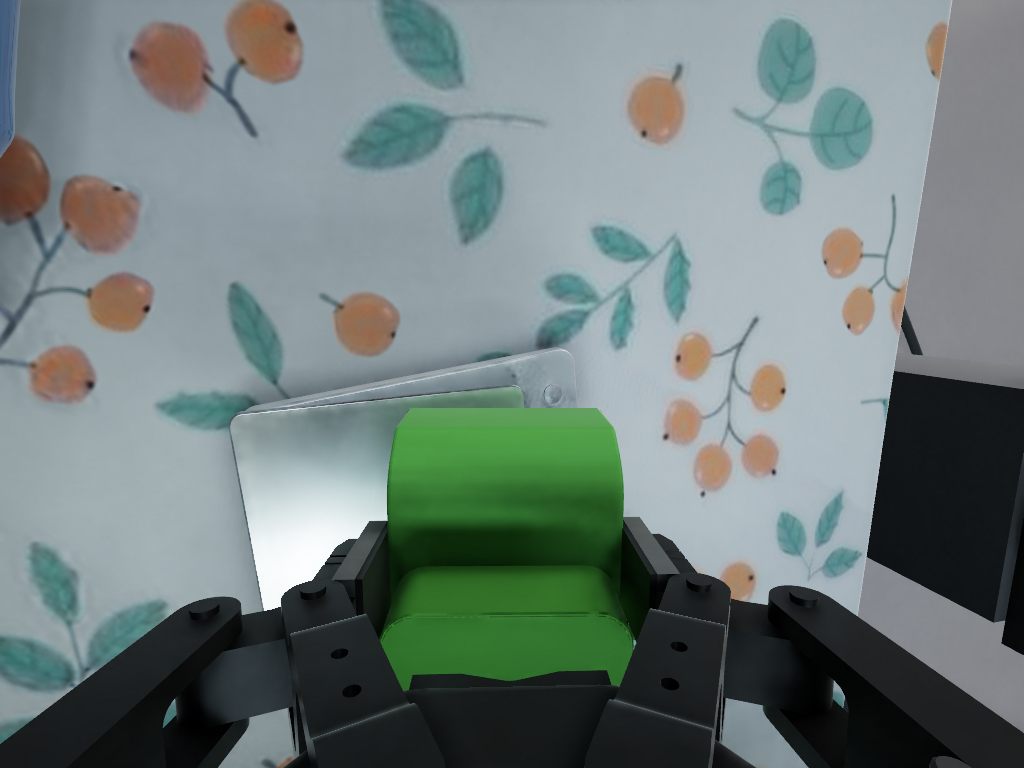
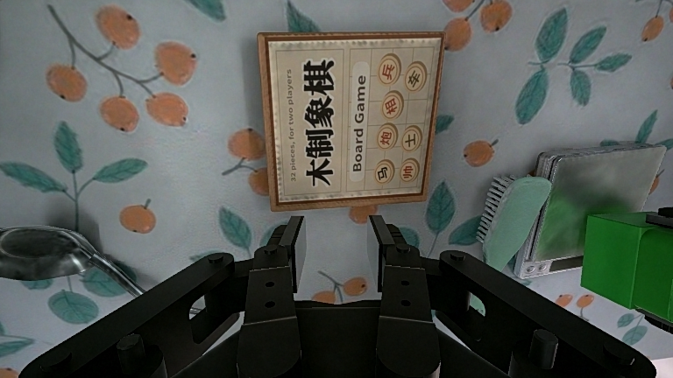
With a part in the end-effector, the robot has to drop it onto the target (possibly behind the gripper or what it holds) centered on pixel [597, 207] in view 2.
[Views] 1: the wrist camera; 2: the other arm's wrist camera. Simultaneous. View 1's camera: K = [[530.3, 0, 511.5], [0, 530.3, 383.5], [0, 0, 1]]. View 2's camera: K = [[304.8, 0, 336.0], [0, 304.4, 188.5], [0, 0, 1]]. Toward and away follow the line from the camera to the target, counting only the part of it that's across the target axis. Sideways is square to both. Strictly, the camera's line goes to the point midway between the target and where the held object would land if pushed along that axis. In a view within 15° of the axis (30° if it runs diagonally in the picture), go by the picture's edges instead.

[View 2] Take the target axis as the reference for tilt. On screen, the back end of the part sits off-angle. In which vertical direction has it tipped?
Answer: Up
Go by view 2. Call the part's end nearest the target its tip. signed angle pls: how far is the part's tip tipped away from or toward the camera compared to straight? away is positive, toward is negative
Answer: +7°
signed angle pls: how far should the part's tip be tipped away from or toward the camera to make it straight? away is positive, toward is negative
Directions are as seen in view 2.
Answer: -7°
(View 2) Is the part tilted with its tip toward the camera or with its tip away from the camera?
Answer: It's tilted 7° with its tip away from the camera.
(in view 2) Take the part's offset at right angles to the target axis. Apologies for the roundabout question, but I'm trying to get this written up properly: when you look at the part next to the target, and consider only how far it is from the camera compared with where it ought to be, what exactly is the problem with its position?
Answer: It's too far from the camera
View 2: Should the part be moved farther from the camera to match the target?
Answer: No
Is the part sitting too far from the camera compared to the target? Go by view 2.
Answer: Yes
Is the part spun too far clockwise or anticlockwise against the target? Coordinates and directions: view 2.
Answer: clockwise
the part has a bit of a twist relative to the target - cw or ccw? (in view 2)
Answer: cw
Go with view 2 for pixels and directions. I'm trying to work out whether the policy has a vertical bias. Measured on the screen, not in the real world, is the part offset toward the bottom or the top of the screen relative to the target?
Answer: Bottom
